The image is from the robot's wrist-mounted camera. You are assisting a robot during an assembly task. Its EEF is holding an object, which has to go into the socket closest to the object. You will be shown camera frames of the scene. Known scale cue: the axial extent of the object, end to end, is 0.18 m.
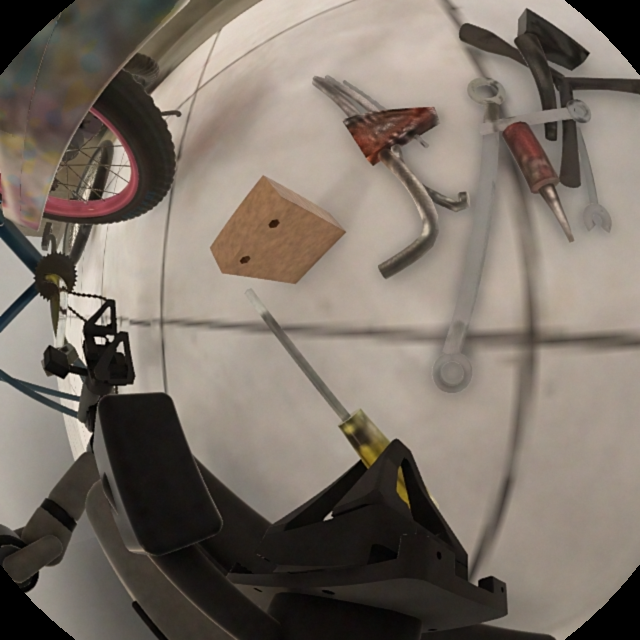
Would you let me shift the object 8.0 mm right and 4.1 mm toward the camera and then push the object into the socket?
No. Tilt the object's tail end 5 deg left and 5 deg toward the camera, pivoting on its leading end. Then make that move, and guide it straight in.
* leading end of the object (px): x=248, y=291
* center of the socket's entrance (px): x=245, y=259
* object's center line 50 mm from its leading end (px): x=294, y=355
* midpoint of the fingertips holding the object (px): x=386, y=453
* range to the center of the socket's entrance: 18.4 cm
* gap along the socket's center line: 19.9 mm
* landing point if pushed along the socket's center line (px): x=236, y=269
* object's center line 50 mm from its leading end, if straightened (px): x=286, y=358
